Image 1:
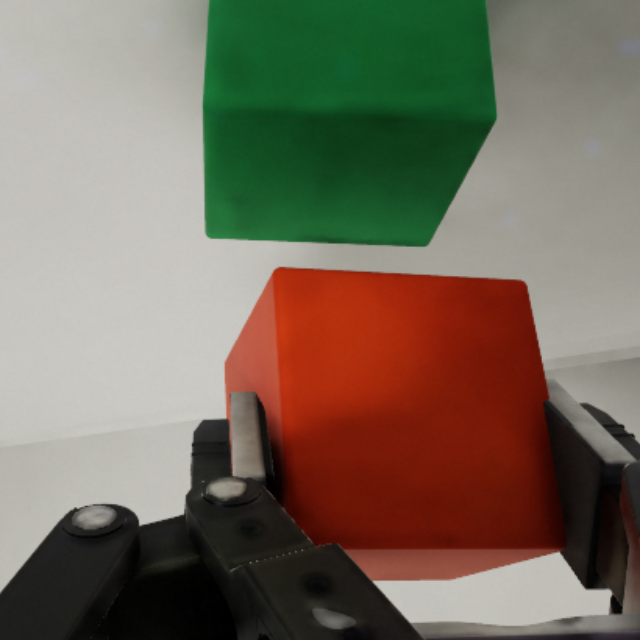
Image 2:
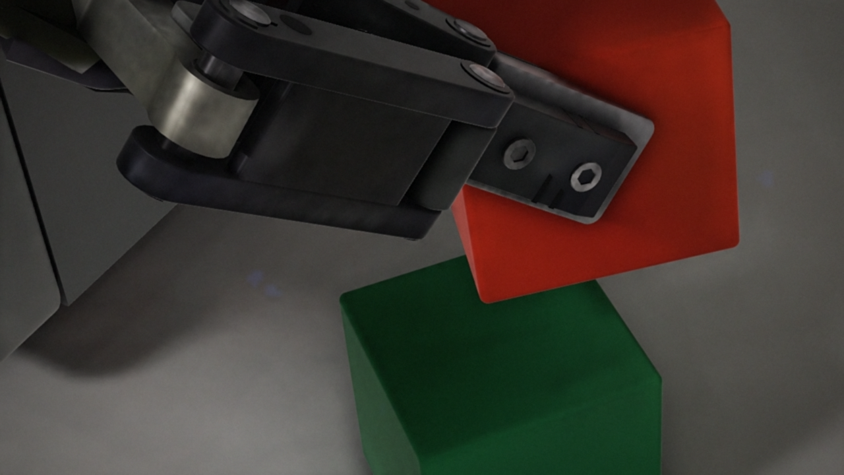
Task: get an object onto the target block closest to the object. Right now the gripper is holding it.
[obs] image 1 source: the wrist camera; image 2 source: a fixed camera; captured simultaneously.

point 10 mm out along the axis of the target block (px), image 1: (331, 235)
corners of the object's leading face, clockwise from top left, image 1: (273, 263), (529, 277), (424, 366), (222, 359)
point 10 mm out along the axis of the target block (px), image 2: (492, 296)
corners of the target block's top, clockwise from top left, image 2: (335, 291), (560, 221), (665, 378), (420, 461)
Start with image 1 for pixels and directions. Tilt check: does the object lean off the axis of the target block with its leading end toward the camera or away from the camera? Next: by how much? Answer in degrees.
away, 1°
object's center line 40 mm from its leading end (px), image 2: (560, 28)
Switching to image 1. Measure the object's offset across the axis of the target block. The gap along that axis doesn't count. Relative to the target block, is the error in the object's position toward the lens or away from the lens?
Away from the lens
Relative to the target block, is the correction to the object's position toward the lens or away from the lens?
Toward the lens
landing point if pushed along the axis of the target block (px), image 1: (358, 242)
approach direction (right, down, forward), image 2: [0.08, 0.74, 0.66]
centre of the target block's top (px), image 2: (494, 333)
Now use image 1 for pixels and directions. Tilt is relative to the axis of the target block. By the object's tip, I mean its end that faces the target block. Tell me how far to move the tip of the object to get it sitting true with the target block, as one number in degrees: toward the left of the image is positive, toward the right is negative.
-5°
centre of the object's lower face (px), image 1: (360, 322)
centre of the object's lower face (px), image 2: (580, 201)
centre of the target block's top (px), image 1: (330, 188)
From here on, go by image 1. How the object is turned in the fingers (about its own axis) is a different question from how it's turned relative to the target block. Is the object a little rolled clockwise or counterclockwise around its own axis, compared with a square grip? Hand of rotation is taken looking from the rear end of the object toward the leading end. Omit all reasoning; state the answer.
clockwise
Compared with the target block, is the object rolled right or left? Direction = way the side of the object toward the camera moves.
right
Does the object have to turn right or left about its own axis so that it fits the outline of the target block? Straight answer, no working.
left
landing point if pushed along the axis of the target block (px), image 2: (582, 270)
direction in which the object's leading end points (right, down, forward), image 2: [0.14, 0.77, 0.62]
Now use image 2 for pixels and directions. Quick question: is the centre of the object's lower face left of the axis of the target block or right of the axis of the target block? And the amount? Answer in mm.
right, 18 mm
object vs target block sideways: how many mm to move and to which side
18 mm, left
